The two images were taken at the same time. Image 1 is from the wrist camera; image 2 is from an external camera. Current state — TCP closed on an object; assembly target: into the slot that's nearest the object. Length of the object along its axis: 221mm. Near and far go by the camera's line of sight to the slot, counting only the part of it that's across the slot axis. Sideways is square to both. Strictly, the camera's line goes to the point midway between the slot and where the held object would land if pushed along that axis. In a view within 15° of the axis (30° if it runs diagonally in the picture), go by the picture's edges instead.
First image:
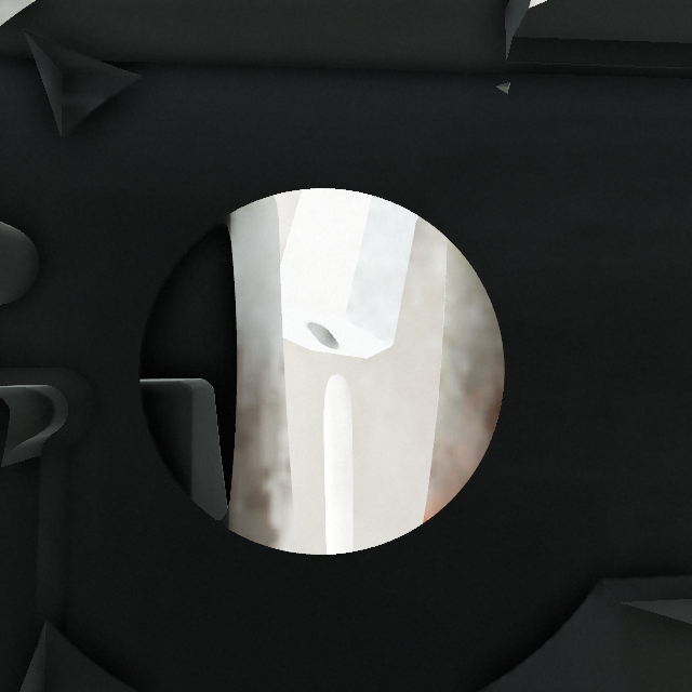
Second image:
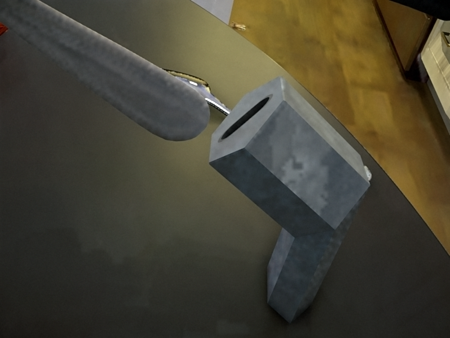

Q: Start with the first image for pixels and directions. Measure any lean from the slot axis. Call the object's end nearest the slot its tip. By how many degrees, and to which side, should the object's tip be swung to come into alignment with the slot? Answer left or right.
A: 13 degrees, right

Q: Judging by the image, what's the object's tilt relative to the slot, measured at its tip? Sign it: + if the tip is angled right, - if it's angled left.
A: -13°

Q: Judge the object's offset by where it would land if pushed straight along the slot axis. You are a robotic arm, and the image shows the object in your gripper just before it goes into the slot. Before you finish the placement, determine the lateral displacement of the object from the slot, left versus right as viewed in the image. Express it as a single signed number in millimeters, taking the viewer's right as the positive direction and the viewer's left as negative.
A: +6 mm

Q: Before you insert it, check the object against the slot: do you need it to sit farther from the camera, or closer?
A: Closer

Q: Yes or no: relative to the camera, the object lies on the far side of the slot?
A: Yes

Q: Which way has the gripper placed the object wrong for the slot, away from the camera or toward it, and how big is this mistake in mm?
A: Away from the camera, 11 mm.
